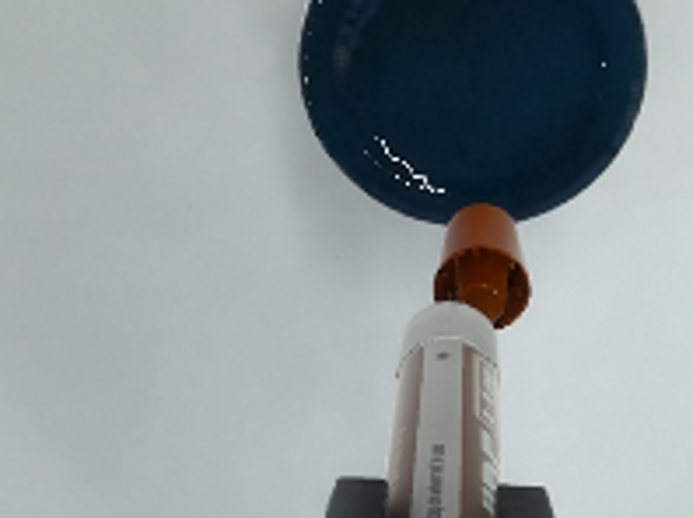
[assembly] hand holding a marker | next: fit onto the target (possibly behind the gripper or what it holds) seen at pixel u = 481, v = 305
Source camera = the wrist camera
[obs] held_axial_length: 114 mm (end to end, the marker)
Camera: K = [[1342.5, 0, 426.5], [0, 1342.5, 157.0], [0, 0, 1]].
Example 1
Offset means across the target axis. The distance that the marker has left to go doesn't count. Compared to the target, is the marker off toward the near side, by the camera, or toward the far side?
Toward the far side, 3 mm.
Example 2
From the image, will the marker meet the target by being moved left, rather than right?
No
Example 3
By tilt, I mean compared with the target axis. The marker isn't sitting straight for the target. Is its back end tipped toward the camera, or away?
Toward
